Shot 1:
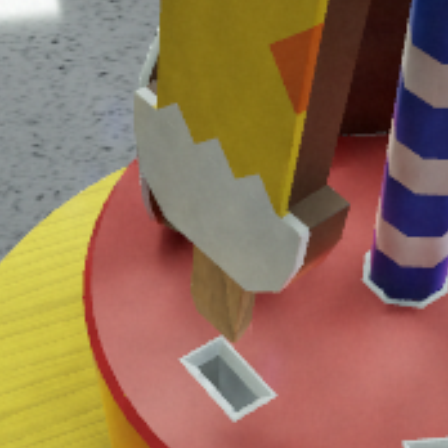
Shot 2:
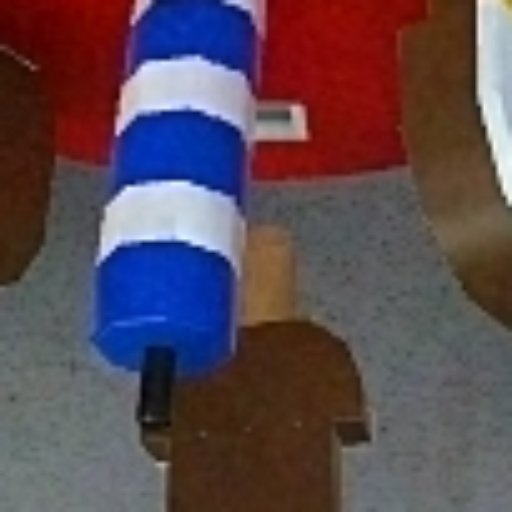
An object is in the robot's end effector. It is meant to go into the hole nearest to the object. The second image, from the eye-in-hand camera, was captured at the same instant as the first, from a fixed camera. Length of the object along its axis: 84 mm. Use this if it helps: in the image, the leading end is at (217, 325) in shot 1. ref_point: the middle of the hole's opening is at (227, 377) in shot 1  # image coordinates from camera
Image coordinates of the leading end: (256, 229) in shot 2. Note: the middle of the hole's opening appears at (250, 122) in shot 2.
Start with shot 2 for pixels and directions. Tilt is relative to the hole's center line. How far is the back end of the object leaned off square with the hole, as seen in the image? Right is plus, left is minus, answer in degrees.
3°
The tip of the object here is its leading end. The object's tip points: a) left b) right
a
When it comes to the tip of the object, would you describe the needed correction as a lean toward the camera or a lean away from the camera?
Toward
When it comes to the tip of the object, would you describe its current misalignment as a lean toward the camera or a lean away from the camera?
Away
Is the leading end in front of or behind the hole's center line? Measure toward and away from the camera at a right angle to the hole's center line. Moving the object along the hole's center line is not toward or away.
Behind
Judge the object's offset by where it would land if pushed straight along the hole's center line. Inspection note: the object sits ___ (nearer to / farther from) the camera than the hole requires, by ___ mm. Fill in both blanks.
Farther from, 2 mm
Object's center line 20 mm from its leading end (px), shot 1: (232, 215)
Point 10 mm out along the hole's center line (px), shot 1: (227, 334)
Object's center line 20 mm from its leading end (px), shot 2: (256, 368)
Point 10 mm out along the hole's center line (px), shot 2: (245, 186)
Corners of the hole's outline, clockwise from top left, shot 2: (201, 110), (295, 108), (299, 134), (208, 135)
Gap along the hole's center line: 15 mm
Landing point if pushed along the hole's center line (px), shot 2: (263, 132)
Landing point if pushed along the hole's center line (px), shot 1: (219, 391)
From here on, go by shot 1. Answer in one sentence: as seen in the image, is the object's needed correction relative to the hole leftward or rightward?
Its needed correction is rightward.
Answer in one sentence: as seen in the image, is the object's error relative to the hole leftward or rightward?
Its error is leftward.
